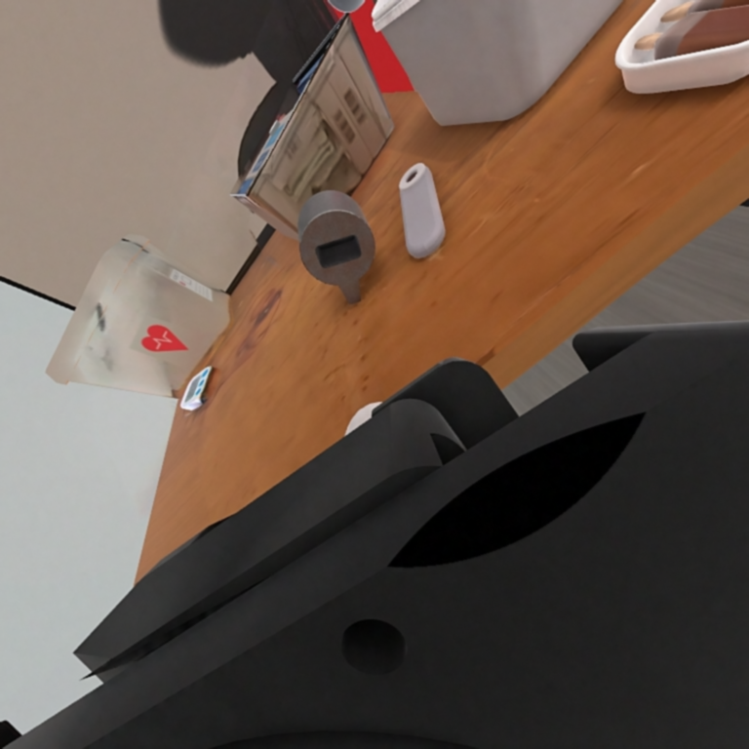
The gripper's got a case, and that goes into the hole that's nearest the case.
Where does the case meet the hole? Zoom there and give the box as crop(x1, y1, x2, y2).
crop(190, 180, 480, 470)
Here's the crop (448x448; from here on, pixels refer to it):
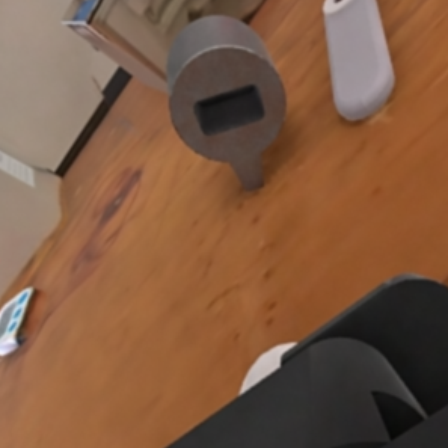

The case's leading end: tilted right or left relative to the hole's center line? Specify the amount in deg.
left, 16 deg

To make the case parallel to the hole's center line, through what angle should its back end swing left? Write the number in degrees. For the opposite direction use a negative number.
16

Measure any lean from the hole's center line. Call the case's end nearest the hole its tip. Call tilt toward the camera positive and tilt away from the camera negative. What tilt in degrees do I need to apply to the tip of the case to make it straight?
-12°

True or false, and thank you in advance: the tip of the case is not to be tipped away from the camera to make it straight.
False

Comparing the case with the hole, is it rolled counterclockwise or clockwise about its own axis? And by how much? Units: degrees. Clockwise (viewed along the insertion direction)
clockwise, 27 deg

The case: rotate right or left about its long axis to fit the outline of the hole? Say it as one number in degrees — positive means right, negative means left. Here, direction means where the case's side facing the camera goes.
-27

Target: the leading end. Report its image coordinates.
(269, 354)

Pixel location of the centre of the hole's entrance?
(229, 111)

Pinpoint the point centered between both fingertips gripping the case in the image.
(308, 416)

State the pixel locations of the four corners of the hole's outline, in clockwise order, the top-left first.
(190, 103), (257, 82), (266, 118), (204, 137)

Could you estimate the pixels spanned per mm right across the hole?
1.8

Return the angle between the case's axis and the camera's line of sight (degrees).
73 deg

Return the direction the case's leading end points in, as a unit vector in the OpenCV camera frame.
[-0.49, -0.78, 0.38]

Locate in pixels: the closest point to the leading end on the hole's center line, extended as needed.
(292, 348)

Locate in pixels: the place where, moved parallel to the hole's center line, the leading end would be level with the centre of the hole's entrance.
(216, 115)
